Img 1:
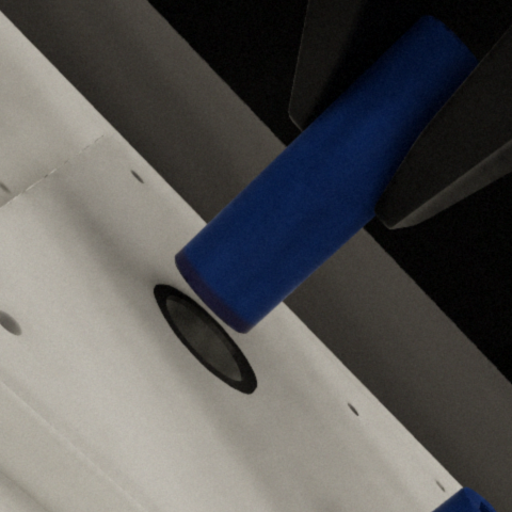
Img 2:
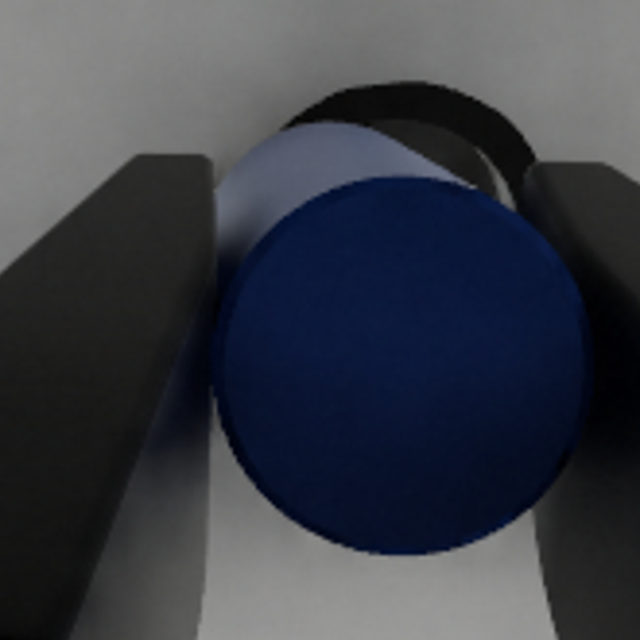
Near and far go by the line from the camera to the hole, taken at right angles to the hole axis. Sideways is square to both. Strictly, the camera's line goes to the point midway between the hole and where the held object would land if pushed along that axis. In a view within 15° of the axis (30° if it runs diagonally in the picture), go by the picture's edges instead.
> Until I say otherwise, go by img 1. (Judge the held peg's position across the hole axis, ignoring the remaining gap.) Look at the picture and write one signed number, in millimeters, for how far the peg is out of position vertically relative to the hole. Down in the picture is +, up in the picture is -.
-4.4 mm
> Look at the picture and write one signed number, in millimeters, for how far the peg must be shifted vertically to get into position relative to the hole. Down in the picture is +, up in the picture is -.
+4.4 mm
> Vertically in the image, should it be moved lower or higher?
Lower
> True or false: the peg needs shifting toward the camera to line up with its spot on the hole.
True
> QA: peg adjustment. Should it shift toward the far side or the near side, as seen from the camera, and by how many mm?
Near side, 2.3 mm
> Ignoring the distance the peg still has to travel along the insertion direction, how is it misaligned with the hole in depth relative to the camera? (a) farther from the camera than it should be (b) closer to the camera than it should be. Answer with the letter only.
a
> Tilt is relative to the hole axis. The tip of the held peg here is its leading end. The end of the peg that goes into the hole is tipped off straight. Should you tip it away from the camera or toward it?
away
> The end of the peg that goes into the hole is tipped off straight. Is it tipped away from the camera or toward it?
toward
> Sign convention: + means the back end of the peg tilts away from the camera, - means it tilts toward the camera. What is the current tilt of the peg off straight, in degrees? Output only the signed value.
+5
